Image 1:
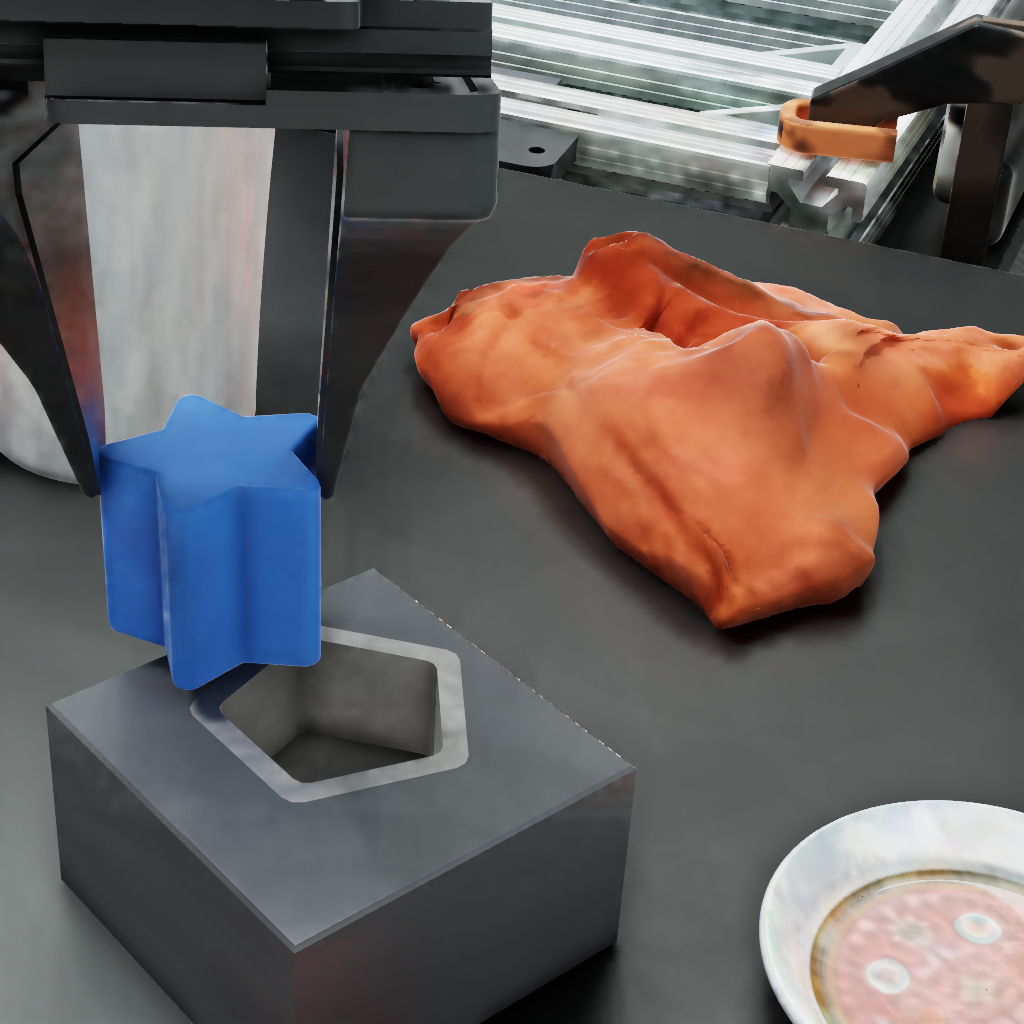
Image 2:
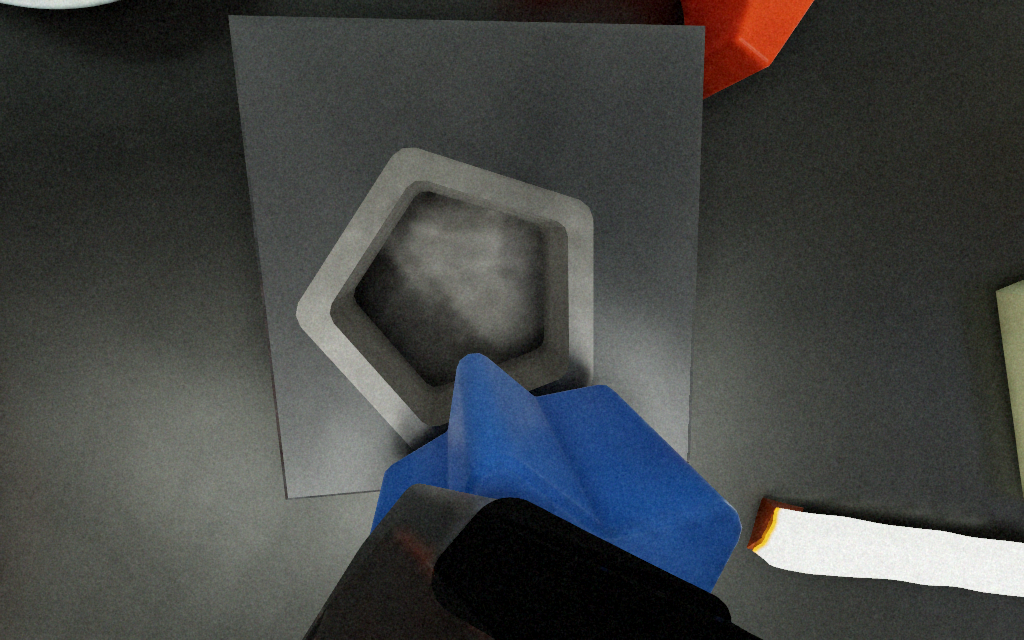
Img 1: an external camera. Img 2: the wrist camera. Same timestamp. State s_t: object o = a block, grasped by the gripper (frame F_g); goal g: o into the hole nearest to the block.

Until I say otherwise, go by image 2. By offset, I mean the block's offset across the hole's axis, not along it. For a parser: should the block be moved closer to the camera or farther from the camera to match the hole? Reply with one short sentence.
It should be moved closer to the camera.

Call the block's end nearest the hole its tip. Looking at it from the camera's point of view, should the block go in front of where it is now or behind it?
front

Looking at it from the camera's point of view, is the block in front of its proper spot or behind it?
behind

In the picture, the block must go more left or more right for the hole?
More left

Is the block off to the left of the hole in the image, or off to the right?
It's off to the right.
